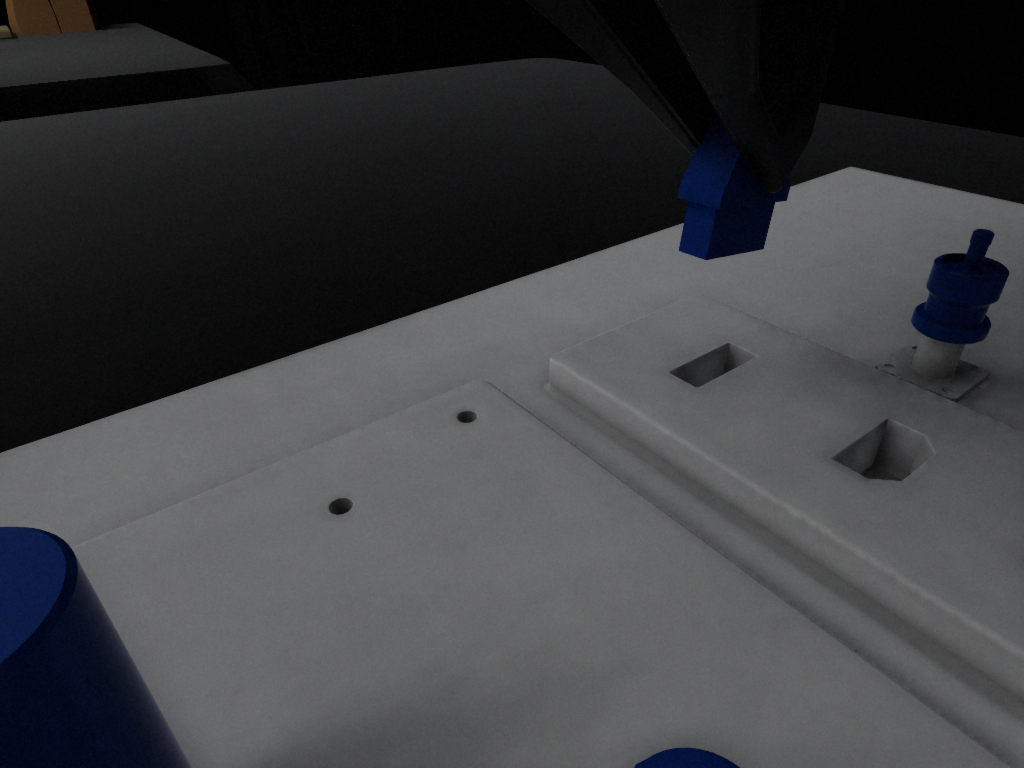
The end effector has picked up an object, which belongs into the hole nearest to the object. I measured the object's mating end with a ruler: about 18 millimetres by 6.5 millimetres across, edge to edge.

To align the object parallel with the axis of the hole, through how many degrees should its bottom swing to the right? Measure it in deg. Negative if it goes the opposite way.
3
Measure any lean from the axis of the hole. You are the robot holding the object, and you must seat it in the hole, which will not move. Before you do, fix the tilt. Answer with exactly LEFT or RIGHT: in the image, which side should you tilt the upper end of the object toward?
LEFT
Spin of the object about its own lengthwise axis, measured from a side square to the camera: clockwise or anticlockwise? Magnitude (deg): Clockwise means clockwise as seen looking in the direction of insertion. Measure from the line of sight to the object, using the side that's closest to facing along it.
clockwise, 34°
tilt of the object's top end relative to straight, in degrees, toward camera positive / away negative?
-8°
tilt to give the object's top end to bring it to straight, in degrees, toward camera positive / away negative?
+8°
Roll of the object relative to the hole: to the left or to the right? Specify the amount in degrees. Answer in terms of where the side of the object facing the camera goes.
0°
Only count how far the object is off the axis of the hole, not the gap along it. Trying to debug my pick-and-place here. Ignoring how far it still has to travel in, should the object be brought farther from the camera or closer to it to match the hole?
Closer
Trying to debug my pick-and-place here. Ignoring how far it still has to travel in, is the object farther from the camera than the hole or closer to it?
Farther
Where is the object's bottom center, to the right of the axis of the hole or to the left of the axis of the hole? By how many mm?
left, 2 mm
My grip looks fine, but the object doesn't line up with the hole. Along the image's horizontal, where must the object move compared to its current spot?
To the right of it.
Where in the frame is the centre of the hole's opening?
(714, 363)
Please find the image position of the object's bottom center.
(722, 249)
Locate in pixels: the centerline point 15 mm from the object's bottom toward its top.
(739, 169)
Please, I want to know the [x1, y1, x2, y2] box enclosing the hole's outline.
[668, 341, 758, 387]
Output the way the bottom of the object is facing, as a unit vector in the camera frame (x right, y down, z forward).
[-0.07, 0.89, 0.45]
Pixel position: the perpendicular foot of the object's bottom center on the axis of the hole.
(732, 253)
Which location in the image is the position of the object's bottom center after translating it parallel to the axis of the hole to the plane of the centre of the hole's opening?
(704, 359)
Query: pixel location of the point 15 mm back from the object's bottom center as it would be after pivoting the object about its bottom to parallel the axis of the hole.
(734, 170)
